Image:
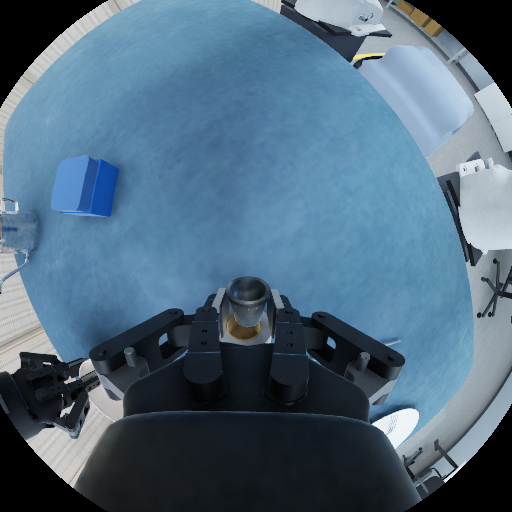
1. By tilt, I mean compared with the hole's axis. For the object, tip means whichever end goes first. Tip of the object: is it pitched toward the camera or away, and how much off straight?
Toward, 4°
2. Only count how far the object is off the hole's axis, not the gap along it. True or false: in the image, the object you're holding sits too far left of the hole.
False
